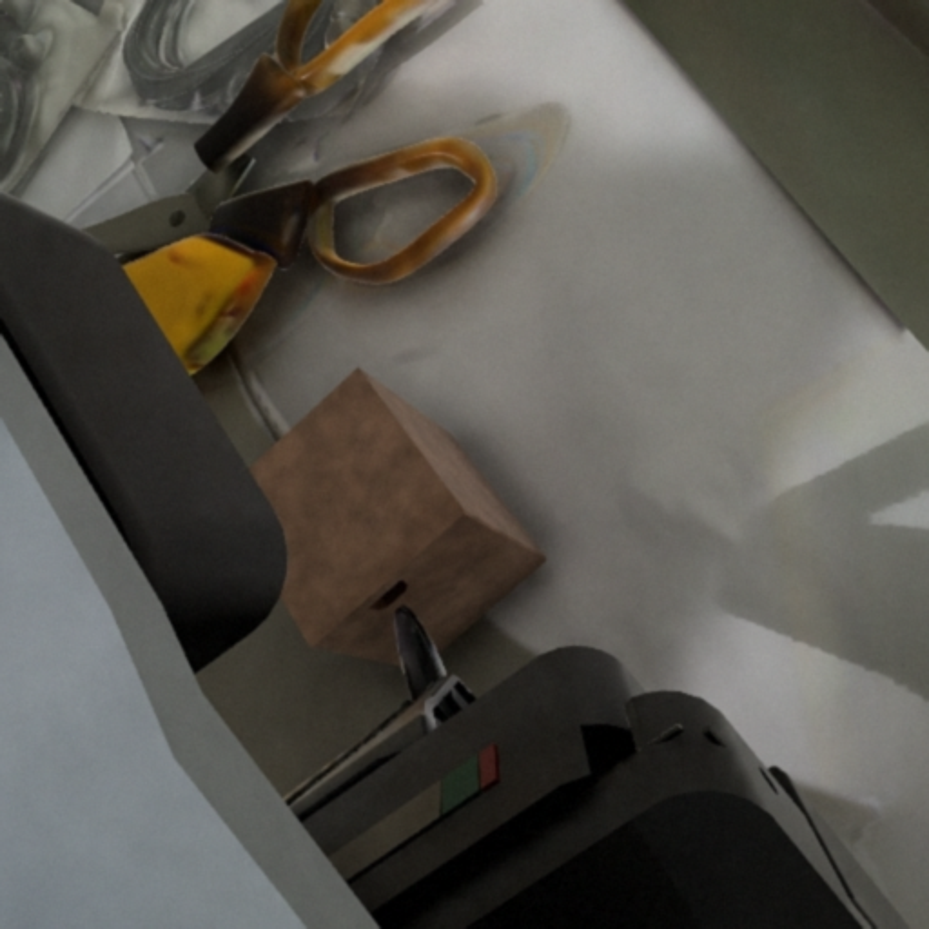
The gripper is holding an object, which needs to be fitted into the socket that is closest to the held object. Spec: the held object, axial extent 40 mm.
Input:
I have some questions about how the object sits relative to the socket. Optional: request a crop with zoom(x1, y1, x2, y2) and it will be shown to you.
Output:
zoom(280, 530, 470, 720)
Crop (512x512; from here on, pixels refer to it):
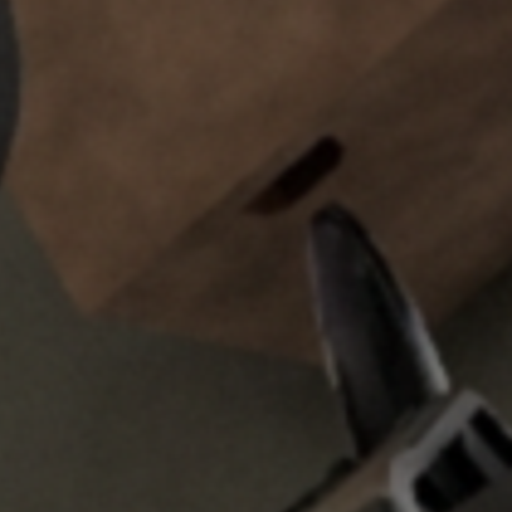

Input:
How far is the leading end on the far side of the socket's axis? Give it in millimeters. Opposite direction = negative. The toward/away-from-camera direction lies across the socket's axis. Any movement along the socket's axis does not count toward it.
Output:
3.1

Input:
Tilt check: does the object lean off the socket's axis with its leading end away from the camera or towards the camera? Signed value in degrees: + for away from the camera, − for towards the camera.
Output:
12

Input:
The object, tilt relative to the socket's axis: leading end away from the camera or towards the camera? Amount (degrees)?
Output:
12 degrees away

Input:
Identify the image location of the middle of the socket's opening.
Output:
[298, 179]

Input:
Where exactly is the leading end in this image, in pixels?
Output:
[336, 217]

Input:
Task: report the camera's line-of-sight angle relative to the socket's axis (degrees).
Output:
66

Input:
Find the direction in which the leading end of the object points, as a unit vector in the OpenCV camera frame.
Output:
[-0.32, -0.69, 0.65]

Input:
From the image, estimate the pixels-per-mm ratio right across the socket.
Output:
14.1

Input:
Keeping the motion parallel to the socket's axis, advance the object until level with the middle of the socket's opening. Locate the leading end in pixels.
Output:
[317, 188]

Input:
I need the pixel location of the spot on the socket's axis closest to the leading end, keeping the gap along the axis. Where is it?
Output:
[317, 208]

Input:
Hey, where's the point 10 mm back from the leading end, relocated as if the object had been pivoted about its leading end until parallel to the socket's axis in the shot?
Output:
[408, 326]
